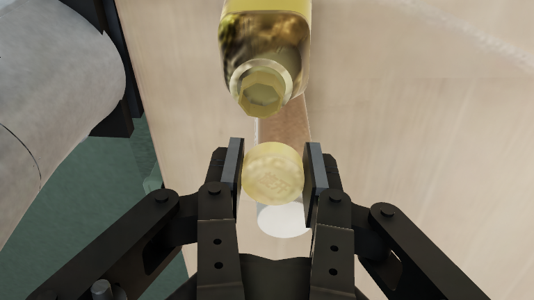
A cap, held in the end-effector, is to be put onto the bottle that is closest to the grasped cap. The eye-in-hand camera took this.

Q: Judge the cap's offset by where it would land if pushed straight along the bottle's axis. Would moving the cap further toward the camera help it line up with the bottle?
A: Yes
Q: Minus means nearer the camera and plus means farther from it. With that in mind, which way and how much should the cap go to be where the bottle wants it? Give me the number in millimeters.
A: -13.8 mm
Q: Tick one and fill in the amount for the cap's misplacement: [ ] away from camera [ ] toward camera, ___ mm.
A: Away from camera, 13.8 mm
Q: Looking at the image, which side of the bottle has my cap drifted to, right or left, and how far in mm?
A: Right, 8.5 mm
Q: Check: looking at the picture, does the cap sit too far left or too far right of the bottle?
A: Too far right
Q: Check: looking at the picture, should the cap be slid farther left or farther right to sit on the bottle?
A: Farther left
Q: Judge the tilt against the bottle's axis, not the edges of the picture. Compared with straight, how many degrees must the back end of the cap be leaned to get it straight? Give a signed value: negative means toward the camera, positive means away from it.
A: +6°
